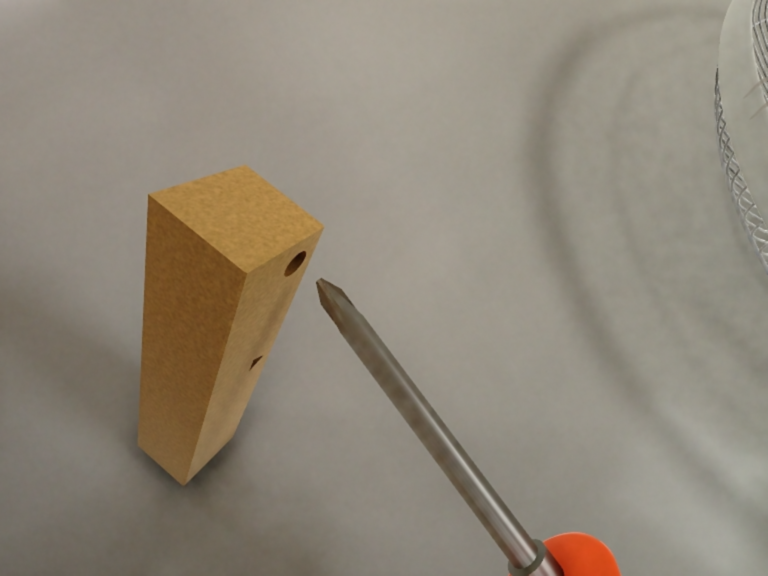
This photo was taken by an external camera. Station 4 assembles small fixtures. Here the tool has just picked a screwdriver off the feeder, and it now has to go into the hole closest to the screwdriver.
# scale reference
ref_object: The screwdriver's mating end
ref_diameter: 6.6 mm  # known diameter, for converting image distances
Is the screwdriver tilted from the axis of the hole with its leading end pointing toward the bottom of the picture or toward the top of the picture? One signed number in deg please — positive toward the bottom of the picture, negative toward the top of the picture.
-15
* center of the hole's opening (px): (295, 263)
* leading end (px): (318, 280)
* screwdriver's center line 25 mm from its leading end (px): (383, 366)
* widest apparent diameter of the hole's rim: 32 px
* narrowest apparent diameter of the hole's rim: 10 px
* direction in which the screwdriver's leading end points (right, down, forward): [-0.61, -0.79, 0.11]
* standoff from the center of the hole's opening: 6.2 mm
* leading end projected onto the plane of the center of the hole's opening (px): (298, 264)
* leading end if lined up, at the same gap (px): (316, 280)
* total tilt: 15°
